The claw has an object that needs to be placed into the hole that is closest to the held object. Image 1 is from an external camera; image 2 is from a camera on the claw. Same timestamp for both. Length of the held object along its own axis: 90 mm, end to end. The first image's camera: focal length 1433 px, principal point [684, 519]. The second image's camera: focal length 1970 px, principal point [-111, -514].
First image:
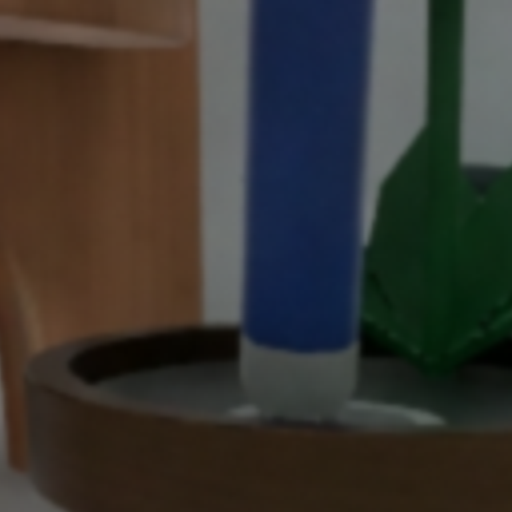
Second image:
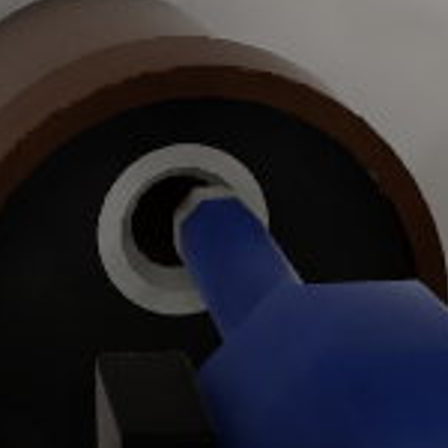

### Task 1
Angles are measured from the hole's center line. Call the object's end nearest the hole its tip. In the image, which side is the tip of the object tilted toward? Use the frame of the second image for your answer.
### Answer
Right

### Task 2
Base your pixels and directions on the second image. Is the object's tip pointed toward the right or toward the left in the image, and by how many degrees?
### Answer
Toward the right, 5°

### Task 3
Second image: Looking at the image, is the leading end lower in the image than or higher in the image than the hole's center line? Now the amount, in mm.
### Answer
Higher, 2 mm

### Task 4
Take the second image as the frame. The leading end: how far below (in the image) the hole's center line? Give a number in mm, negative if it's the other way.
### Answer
-2

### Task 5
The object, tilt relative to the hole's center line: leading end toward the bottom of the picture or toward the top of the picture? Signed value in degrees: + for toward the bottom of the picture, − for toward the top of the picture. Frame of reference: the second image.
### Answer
6

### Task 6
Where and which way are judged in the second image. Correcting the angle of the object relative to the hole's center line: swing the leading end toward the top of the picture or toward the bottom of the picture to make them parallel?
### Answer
Up
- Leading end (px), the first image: [297, 406]
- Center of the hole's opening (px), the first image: [333, 422]
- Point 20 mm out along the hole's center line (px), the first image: [333, 216]
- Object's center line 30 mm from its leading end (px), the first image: [309, 89]
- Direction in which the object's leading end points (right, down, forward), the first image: [-0.13, 0.92, 0.37]
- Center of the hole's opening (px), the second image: [183, 229]
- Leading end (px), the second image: [209, 220]
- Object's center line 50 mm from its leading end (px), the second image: [309, 387]
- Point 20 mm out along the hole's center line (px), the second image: [230, 304]
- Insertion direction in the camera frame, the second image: [-0.13, -0.06, 0.99]
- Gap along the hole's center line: 2 mm
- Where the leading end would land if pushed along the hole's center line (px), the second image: [206, 215]
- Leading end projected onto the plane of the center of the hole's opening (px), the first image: [297, 422]

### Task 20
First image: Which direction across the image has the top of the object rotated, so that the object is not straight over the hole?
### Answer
Right

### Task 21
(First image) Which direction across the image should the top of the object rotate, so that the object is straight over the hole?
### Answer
Left
